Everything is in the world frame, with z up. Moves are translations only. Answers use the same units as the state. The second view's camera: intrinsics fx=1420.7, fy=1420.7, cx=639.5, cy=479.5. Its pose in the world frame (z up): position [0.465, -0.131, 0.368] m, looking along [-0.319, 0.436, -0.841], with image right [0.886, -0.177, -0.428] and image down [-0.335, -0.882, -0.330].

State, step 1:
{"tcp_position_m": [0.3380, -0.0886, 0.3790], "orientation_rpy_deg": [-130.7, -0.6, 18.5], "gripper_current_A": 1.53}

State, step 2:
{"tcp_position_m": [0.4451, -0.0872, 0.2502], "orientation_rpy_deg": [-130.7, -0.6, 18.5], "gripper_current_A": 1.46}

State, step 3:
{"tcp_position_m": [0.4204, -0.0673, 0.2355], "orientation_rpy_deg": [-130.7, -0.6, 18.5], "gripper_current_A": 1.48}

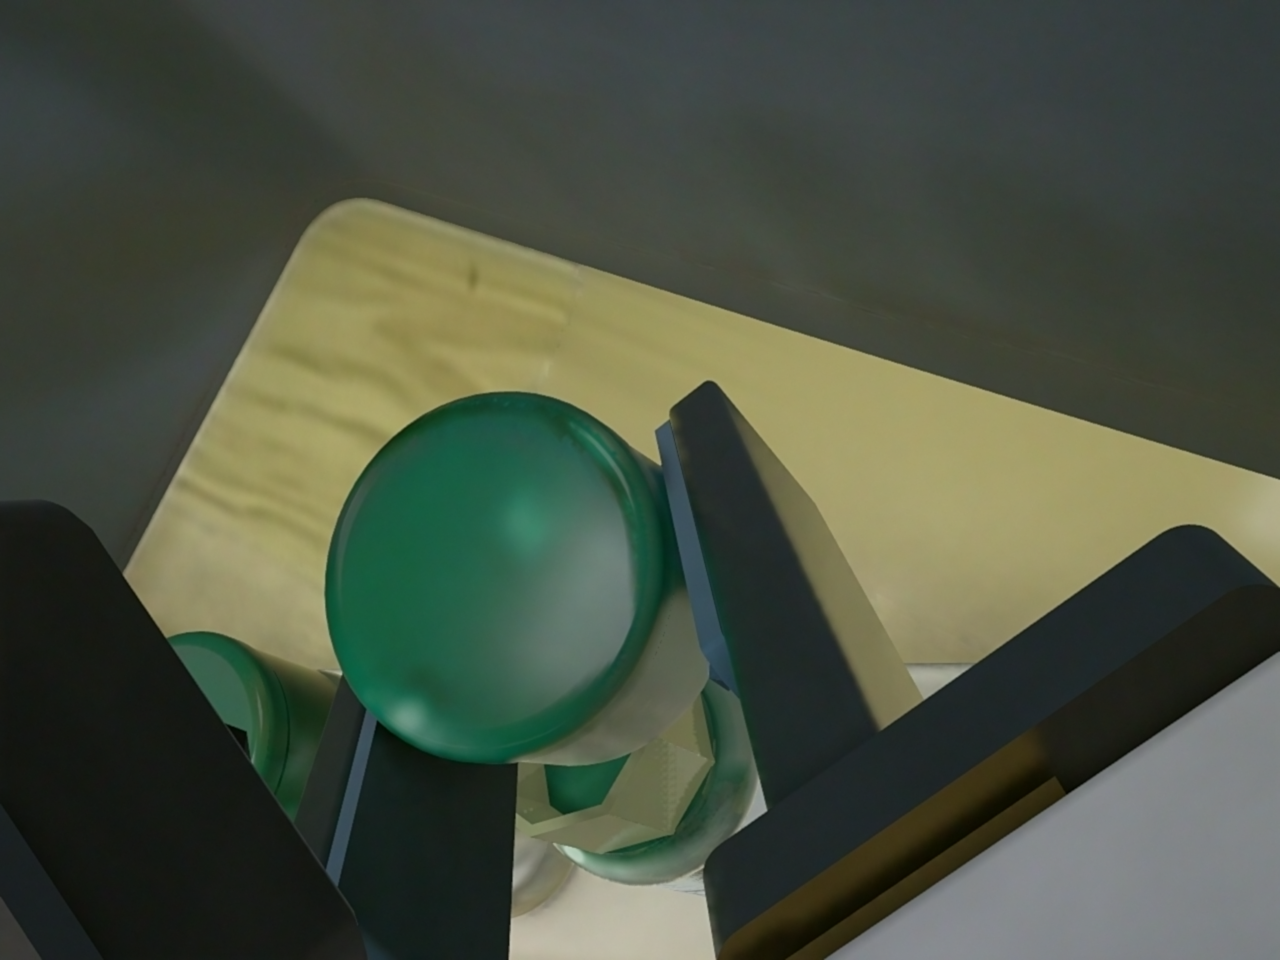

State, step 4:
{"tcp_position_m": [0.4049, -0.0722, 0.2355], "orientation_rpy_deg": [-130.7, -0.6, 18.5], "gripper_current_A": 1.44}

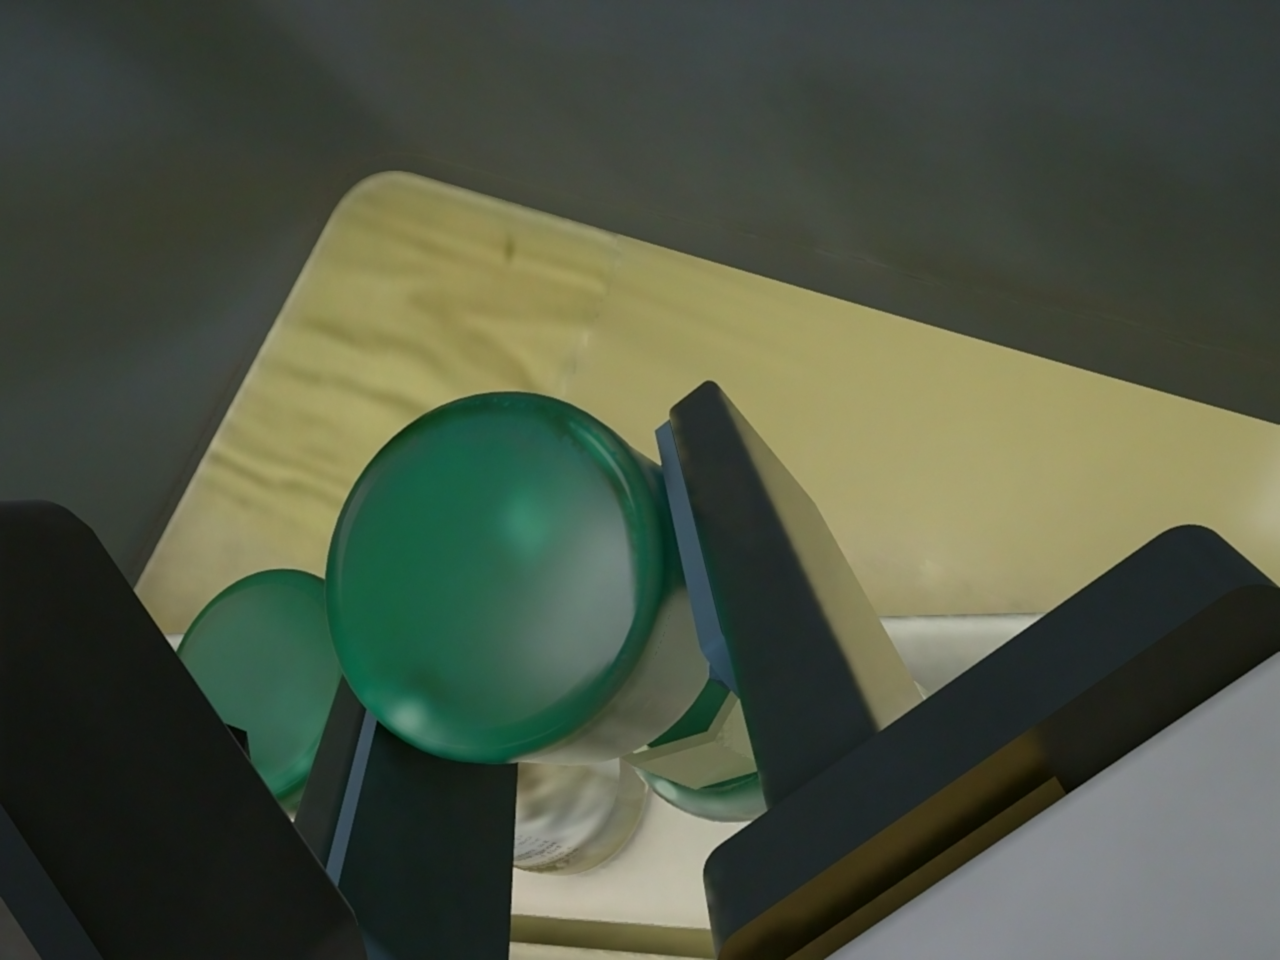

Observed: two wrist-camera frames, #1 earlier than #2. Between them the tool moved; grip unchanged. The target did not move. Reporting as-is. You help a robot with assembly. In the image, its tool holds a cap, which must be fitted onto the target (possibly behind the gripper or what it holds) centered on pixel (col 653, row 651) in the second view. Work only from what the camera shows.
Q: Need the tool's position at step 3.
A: [0.4204, -0.0673, 0.2355]

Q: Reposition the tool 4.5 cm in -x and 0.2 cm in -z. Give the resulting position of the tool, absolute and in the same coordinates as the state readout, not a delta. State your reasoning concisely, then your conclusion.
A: Now at [0.4049, -0.0722, 0.2355]
Move by [-0.0450, 0.0000, -0.0020]
x: 0.4049 - 0.0450 = 0.3599
y: -0.0722 + 0.0000 = -0.0722
z: 0.2355 - 0.0020 = 0.2335
So: [0.3599, -0.0722, 0.2335]

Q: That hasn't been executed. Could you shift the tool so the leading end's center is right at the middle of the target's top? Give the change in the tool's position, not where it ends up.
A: [-0.0040, 0.0029, -0.0292]
